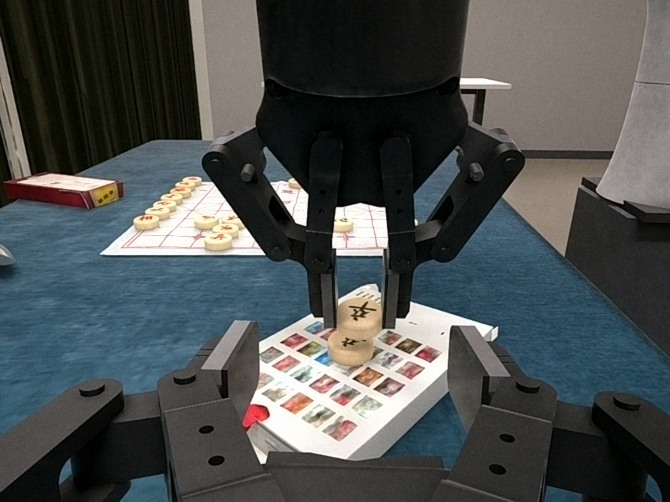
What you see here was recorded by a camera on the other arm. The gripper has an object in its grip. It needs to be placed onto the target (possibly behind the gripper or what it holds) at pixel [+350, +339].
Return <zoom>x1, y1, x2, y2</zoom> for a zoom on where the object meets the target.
<zoom>300, 270, 410, 380</zoom>
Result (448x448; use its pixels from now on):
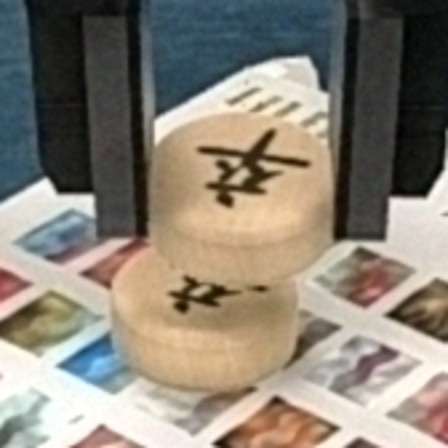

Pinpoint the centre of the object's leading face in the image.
(240, 225)

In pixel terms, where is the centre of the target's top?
(204, 282)

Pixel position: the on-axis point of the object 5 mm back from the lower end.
(240, 196)

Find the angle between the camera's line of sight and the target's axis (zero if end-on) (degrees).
57.4°

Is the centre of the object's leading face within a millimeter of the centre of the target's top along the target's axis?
no

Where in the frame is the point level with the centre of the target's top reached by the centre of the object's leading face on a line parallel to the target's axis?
(238, 299)

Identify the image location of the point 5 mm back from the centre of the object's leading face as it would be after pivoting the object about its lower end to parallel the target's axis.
(241, 192)

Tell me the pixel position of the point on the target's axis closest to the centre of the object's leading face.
(206, 208)

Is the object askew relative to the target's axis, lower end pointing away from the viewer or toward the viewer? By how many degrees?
away, 10.1°

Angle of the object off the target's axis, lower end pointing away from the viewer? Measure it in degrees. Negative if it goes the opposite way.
10.1

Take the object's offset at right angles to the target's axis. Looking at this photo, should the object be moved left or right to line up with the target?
It should be moved left.

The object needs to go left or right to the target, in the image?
Left

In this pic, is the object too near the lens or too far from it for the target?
Too near

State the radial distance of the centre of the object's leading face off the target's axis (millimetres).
6 mm
